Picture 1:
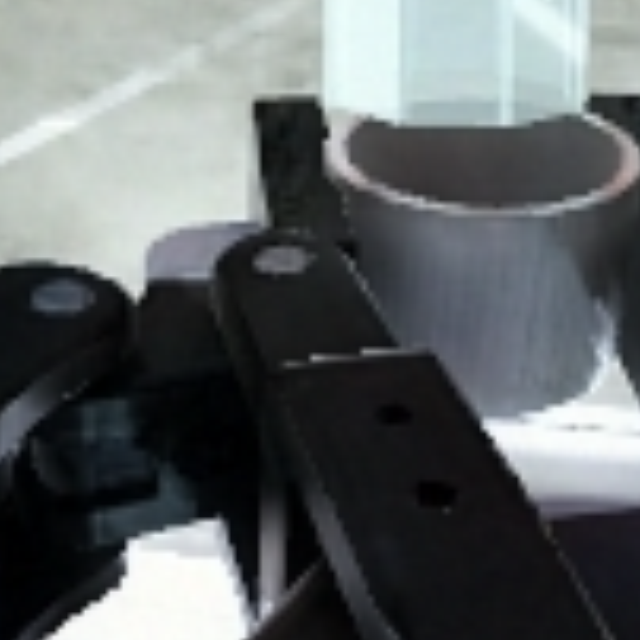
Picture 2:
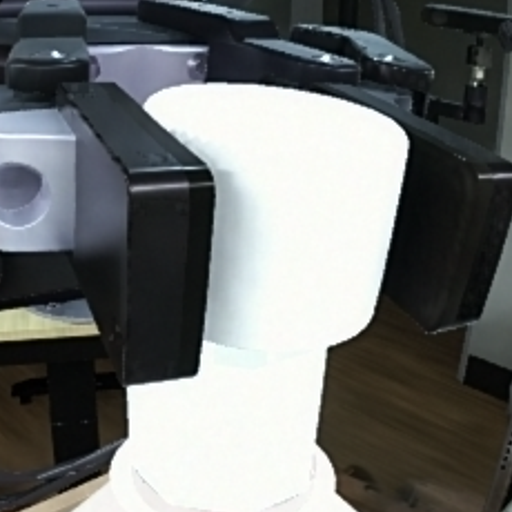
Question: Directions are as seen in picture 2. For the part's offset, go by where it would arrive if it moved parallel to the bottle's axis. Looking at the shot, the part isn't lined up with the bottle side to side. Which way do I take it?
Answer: Left
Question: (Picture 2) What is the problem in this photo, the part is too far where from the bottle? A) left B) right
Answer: B
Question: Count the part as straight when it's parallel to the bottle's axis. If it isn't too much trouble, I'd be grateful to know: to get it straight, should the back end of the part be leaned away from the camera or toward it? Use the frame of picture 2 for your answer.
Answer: Away
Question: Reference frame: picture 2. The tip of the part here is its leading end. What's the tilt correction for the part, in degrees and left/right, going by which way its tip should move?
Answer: 4° right
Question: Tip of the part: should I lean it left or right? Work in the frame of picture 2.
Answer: Right.
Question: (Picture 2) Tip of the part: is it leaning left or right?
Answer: Left.
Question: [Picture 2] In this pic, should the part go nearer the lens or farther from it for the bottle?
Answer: Nearer
